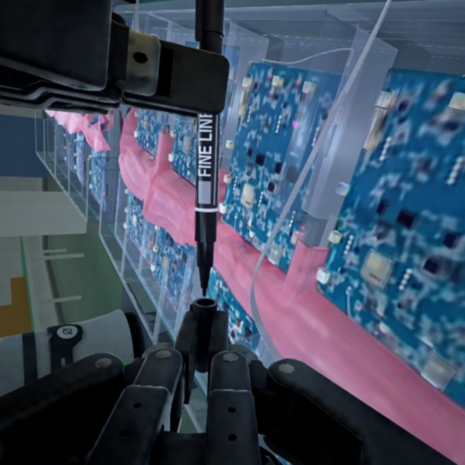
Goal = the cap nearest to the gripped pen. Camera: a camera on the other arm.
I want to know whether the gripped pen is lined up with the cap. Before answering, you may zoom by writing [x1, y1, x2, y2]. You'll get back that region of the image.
[150, 230, 250, 330]
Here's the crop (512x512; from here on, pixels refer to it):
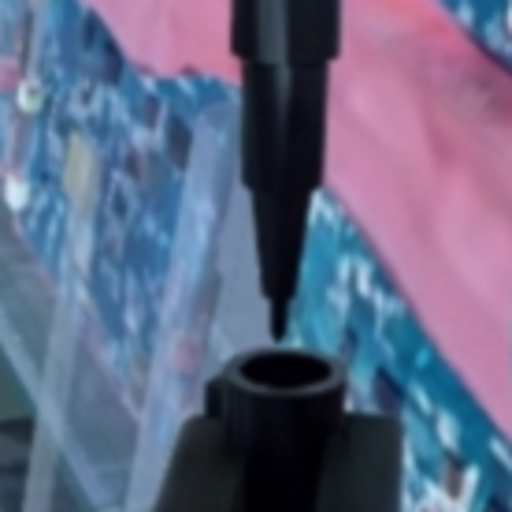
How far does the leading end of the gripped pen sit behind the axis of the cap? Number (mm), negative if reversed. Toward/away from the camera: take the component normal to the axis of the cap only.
+4.4
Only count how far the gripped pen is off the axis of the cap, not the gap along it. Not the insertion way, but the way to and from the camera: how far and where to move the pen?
4.4 mm closer to the camera
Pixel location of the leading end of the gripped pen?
(277, 342)
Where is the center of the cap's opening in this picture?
(285, 371)
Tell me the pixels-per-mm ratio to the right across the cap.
11.5
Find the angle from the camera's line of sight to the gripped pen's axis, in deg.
67
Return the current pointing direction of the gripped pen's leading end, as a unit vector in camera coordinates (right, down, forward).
[-0.04, 0.98, 0.21]
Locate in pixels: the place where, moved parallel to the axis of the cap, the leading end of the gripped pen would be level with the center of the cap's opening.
(277, 350)
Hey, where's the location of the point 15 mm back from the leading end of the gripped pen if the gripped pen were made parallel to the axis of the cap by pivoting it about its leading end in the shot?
(282, 180)
